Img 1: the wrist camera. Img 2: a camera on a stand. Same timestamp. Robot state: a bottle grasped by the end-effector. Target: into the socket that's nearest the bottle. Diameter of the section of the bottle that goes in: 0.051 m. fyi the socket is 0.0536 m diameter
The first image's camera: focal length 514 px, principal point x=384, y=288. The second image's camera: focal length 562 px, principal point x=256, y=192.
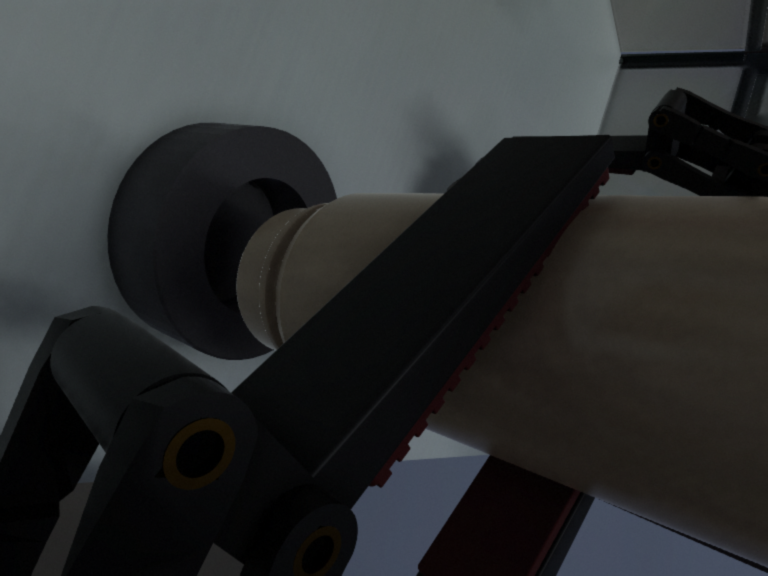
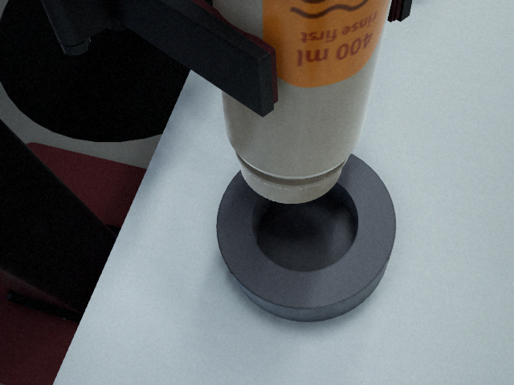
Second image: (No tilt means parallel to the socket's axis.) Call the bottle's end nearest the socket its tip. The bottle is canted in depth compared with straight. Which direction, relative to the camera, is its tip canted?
Toward the camera
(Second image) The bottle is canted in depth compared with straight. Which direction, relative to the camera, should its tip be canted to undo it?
Away from the camera
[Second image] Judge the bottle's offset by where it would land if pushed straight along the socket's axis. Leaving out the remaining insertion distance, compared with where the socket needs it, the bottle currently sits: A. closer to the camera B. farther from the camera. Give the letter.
B
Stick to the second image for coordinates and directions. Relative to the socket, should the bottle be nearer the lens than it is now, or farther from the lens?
Nearer
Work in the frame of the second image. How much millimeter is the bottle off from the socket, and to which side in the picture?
3.0 mm to the left
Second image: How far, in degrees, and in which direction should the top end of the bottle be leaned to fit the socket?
6° to the left
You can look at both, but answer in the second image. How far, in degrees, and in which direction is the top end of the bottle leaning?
6° to the right
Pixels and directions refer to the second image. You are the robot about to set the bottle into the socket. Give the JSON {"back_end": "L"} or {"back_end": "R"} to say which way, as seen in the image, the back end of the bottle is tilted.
{"back_end": "R"}
